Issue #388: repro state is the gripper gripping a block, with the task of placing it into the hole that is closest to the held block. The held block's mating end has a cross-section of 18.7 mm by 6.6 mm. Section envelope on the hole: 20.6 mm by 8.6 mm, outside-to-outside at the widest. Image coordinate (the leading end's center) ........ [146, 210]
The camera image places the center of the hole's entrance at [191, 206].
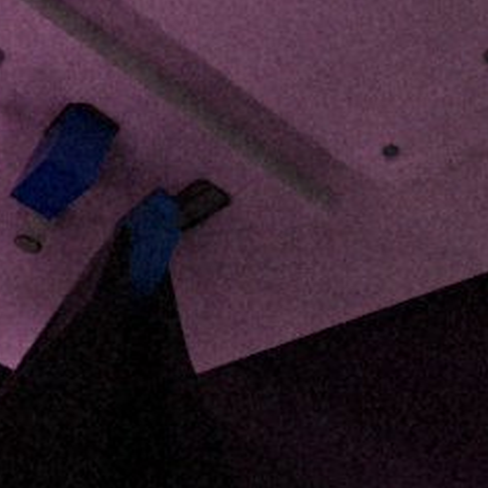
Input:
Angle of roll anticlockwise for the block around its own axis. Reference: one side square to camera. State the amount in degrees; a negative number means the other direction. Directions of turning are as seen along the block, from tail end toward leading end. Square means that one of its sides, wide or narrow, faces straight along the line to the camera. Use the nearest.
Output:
-28
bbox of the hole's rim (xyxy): [157, 181, 228, 229]
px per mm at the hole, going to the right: 3.7
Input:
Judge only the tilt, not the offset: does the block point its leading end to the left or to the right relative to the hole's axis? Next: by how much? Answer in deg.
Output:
1° left
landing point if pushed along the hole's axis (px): [151, 195]
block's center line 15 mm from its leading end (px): [134, 256]
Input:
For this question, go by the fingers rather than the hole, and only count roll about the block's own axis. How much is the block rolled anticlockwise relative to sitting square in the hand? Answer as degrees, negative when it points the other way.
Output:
-1
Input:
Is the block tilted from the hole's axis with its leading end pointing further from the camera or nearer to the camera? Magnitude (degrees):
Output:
8° further
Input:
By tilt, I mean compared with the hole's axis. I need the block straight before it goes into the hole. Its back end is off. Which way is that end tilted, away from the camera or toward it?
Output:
Toward the camera.
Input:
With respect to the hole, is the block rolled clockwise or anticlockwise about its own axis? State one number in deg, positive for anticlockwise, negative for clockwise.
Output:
-2
